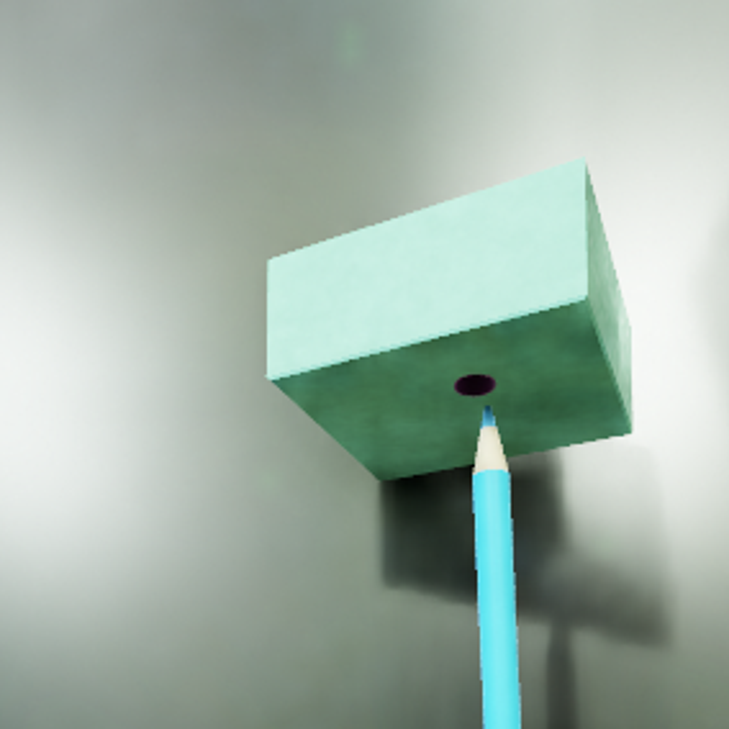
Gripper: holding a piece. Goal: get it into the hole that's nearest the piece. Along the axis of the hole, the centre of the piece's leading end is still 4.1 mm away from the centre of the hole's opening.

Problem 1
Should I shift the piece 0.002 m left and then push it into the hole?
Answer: Not yet. Swing the piece's tail end 2.2 deg left and 3.9 deg closer to the camera, pivoting on its leading end. Then make that move, and push it straight in.
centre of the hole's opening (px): (475, 385)
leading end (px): (487, 404)
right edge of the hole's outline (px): (494, 384)
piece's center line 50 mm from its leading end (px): (499, 651)
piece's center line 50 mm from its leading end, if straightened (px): (489, 648)
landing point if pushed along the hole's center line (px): (487, 384)
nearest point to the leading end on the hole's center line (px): (475, 405)
